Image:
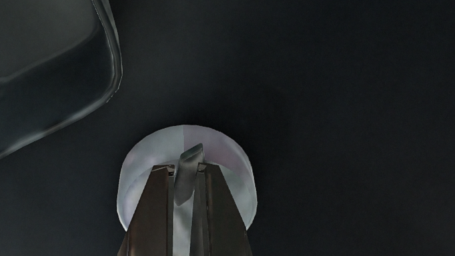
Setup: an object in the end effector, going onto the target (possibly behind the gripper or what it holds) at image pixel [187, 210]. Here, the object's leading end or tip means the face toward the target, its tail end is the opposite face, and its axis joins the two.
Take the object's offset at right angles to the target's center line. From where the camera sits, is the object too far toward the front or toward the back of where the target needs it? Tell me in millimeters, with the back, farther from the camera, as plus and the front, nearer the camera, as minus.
-17.1 mm
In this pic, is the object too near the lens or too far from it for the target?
Too near
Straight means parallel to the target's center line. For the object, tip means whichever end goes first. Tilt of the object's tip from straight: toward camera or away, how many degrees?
Toward, 4°
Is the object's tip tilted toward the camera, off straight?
Yes.
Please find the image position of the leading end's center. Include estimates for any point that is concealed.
(187,172)
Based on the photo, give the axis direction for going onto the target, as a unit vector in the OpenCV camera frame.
[-0.06, -0.53, 0.85]
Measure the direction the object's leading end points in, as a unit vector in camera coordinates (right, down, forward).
[-0.06, -0.59, 0.81]
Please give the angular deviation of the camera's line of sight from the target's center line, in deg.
42 degrees
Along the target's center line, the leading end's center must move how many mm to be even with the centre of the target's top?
6.0 mm
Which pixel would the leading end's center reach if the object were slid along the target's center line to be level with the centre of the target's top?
(187,157)
